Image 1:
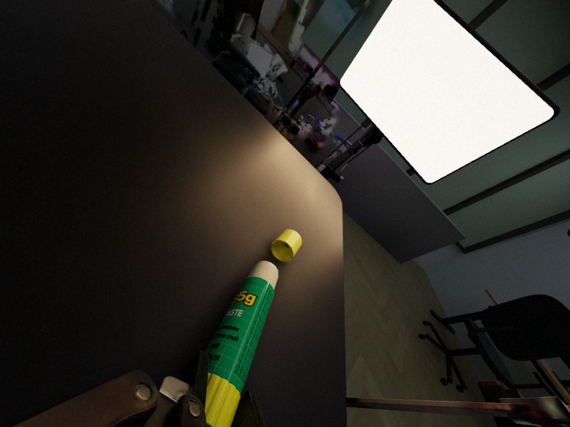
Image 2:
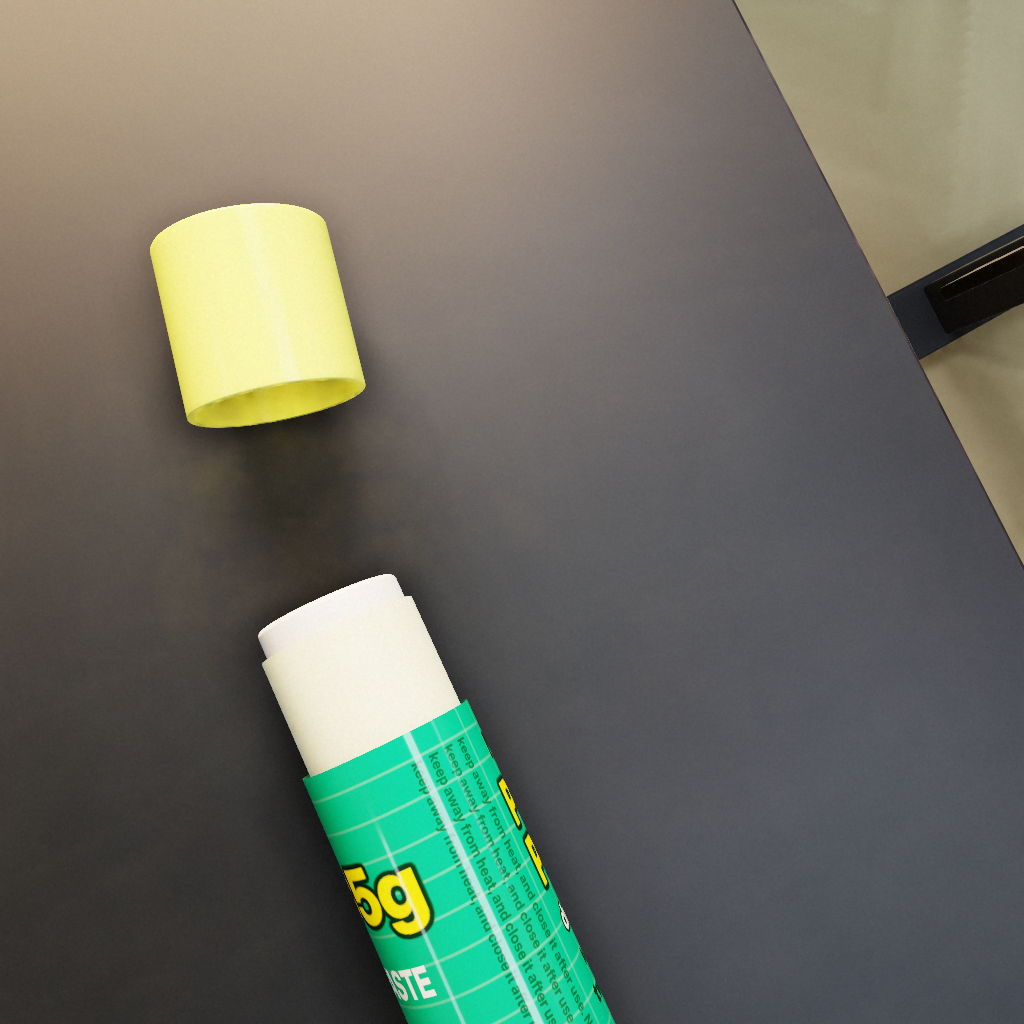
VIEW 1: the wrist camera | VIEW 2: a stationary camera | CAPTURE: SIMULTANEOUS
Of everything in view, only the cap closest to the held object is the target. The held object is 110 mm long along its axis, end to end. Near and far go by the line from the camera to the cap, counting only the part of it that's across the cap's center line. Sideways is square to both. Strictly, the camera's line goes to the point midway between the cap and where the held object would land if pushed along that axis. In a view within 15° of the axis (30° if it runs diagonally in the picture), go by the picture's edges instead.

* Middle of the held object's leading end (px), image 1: (266, 270)
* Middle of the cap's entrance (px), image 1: (281, 251)
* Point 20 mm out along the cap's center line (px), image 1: (273, 261)
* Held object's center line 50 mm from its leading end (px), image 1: (246, 315)
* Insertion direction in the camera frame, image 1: [0.42, -0.37, 0.83]
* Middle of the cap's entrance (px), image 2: (278, 404)
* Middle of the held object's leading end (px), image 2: (326, 603)
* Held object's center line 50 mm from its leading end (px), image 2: (450, 881)
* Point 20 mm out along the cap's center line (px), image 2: (305, 518)
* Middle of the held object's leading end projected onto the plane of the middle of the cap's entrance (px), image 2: (279, 404)
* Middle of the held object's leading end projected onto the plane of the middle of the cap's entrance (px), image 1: (281, 251)

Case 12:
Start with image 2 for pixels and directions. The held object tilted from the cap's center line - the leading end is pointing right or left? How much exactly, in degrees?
Left, 10°

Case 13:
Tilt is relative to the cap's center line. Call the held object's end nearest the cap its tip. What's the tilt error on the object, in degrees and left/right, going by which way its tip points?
10° left

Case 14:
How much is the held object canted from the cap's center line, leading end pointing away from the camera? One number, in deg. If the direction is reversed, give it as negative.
+7
